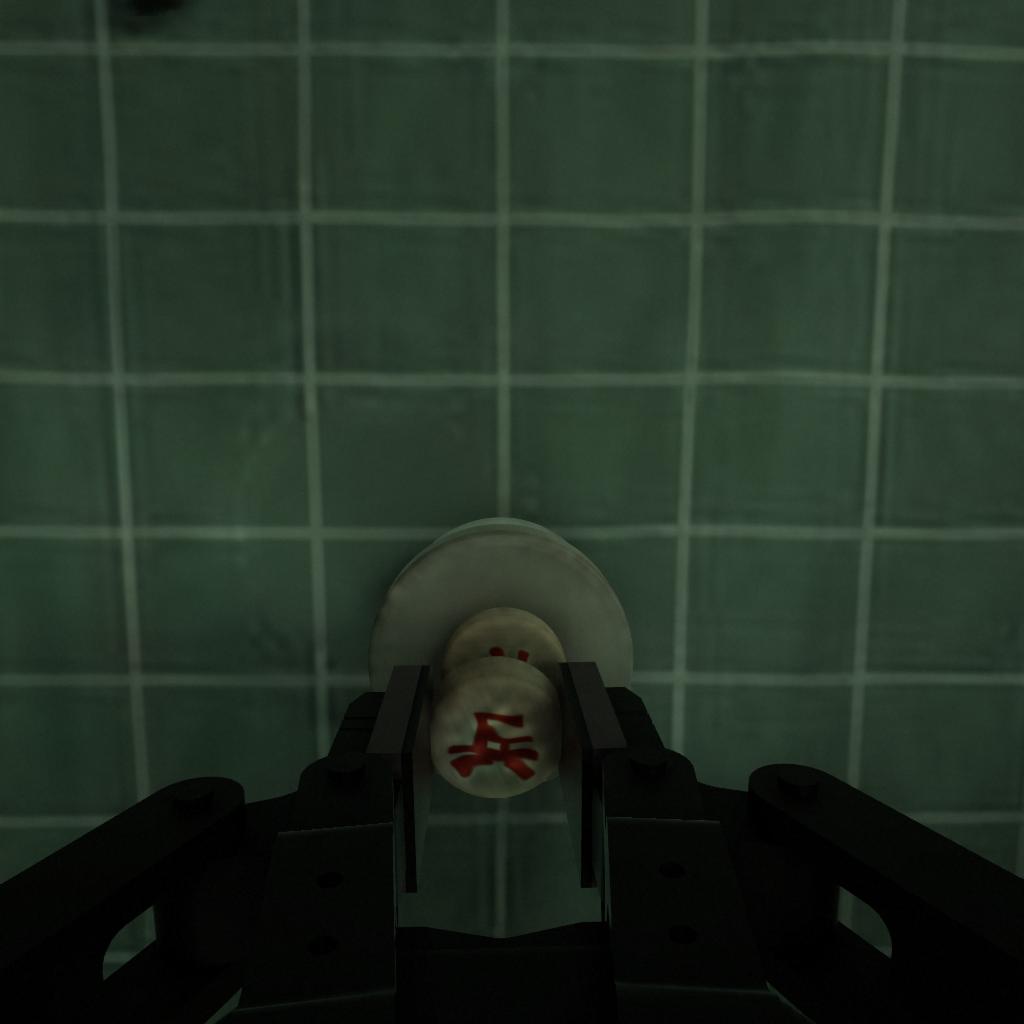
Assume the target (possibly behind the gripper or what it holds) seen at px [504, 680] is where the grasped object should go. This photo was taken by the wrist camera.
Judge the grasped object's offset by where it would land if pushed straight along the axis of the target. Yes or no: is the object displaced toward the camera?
No
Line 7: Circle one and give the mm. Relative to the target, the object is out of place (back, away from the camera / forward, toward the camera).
Back, away from the camera, 4.5 mm
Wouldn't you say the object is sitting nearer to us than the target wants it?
No
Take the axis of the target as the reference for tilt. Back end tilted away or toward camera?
away
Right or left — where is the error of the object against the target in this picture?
Left
